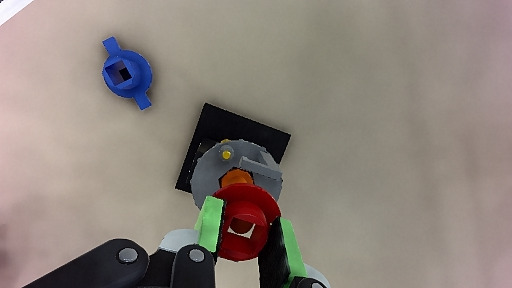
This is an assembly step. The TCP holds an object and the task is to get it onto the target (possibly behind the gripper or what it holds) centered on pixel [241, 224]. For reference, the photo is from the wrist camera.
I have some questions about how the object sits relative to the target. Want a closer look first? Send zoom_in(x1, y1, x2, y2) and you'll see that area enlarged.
zoom_in(180, 160, 300, 280)
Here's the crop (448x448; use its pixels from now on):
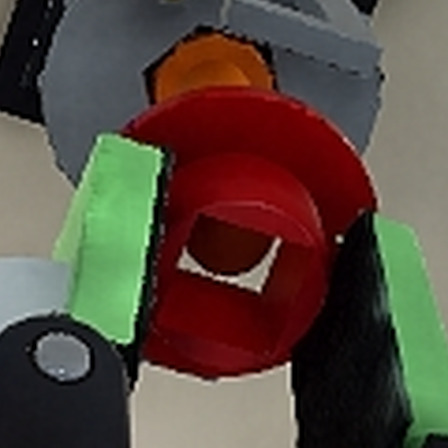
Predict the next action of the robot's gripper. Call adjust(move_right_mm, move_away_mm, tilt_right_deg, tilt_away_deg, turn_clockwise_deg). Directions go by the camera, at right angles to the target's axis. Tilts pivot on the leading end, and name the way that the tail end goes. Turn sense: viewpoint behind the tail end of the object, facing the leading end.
adjust(0.2, 2.1, 0, 0, 0)
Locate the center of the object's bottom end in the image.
(228,226)
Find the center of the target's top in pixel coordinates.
(231,239)
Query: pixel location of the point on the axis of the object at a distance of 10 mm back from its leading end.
(232,262)
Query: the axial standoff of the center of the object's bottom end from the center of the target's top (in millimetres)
0
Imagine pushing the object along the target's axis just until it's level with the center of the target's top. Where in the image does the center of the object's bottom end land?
(228,224)
